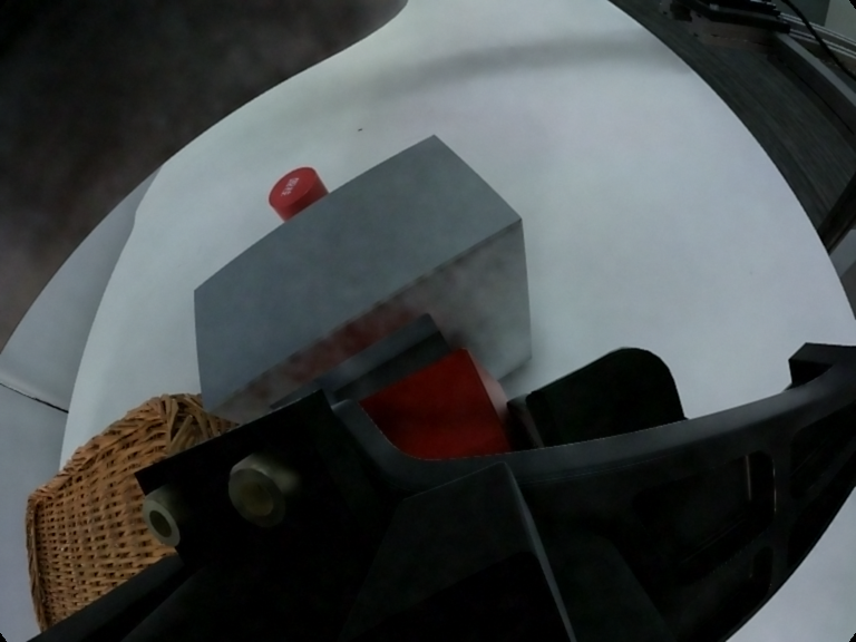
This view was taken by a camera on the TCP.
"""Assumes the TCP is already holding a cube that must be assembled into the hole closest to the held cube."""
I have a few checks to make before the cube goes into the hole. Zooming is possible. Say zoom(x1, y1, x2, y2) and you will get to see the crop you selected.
zoom(200, 200, 560, 560)
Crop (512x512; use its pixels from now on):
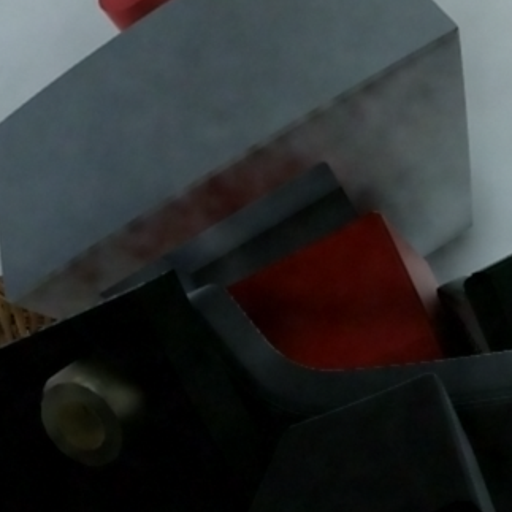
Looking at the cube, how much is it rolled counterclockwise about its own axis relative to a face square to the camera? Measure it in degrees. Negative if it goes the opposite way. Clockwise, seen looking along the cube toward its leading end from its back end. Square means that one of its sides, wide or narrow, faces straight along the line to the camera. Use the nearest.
+17.7
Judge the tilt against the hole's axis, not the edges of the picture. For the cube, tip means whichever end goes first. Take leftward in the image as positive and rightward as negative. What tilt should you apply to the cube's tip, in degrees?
5.3°
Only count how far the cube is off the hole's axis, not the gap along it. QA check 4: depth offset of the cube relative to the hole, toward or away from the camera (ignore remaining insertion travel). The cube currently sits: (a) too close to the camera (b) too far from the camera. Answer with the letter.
b
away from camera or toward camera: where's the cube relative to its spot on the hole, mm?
away from camera, 13.9 mm
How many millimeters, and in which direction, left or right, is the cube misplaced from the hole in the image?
10.6 mm, right
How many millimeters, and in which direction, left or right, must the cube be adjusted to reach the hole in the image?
10.6 mm, left
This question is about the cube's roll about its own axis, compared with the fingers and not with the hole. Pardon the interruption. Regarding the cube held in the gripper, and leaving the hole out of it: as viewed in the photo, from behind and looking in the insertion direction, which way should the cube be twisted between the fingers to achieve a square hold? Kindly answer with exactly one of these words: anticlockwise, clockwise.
clockwise
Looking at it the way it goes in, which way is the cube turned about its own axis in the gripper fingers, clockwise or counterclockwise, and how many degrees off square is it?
7.2° counterclockwise
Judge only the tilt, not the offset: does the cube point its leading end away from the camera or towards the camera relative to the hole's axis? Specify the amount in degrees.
1.9° towards
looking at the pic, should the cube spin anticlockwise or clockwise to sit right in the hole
clockwise
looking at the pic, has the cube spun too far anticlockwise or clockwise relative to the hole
anticlockwise
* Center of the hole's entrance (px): [257, 270]
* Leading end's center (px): [315, 285]
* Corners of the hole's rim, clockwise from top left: [96, 295], [325, 159], [378, 247], [215, 338]
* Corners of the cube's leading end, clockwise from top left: [173, 312], [376, 206], [427, 260], [276, 335]
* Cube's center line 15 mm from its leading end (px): [337, 342]
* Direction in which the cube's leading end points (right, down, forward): [-0.35, -0.80, 0.49]
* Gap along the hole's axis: 0.0040 m
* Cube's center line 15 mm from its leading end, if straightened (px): [342, 339]
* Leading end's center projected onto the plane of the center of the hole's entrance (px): [308, 272]
